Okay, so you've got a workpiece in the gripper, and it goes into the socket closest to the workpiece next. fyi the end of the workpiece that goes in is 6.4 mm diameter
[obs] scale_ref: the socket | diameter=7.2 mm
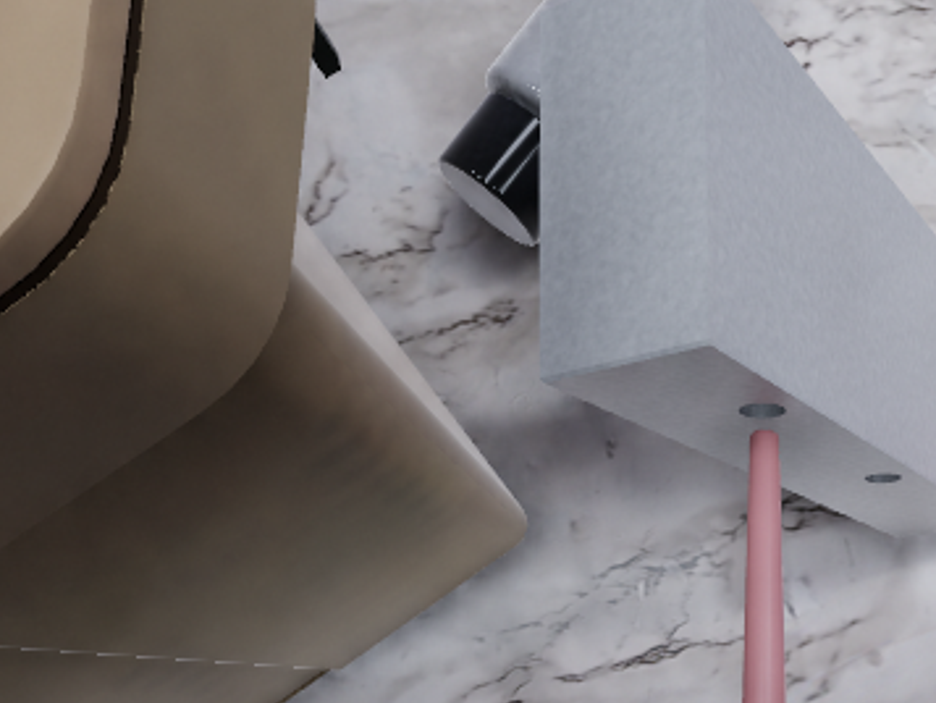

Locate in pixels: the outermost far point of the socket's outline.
(762, 418)

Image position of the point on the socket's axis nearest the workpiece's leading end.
(762, 420)

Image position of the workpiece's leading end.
(764, 432)

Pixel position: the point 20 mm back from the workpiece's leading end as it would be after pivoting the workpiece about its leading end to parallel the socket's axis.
(767, 557)

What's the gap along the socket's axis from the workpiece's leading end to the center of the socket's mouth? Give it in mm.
1 mm

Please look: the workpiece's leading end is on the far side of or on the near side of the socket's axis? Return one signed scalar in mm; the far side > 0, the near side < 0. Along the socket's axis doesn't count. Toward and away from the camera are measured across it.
+6

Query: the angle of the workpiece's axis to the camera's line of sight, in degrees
68

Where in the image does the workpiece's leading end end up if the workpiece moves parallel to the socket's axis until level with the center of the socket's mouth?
(764, 423)

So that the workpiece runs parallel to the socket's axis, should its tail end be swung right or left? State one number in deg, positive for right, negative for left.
+1

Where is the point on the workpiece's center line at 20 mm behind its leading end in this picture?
(764, 555)
